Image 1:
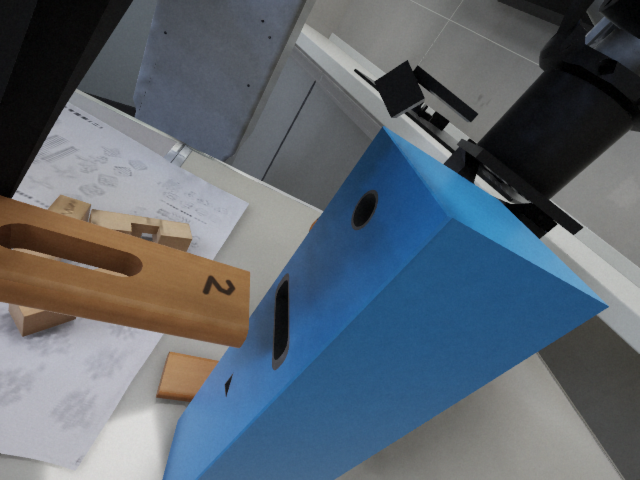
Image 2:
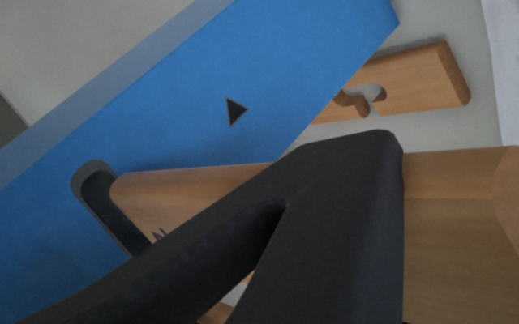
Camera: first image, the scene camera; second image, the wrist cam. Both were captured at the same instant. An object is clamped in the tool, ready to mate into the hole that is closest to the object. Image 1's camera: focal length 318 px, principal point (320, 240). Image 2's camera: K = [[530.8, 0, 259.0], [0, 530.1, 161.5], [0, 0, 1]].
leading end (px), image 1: (244, 306)
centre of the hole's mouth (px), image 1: (281, 316)
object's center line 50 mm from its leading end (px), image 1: (53, 257)
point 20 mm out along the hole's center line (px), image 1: (221, 297)
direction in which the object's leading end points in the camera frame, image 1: [0.85, 0.33, 0.42]
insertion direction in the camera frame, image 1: [0.85, 0.37, 0.37]
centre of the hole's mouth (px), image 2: (124, 218)
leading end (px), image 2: (155, 220)
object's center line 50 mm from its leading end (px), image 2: (288, 234)
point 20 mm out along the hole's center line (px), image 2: (162, 226)
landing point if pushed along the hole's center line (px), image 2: (132, 216)
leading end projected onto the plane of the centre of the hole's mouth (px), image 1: (278, 317)
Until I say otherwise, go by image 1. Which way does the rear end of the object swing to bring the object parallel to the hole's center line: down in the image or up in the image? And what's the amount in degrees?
up, 3°
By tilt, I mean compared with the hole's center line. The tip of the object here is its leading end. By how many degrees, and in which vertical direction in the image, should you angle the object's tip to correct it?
3° down
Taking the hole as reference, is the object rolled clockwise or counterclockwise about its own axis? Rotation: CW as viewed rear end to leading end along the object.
counterclockwise
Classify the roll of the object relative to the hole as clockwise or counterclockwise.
counterclockwise
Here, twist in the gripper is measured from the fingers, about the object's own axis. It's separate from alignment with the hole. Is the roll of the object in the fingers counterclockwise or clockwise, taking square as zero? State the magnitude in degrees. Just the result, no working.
counterclockwise, 1°
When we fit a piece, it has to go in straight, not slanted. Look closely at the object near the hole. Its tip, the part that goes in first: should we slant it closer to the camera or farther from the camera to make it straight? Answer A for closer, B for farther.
A
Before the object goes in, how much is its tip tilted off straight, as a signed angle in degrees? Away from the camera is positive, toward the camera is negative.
+2°
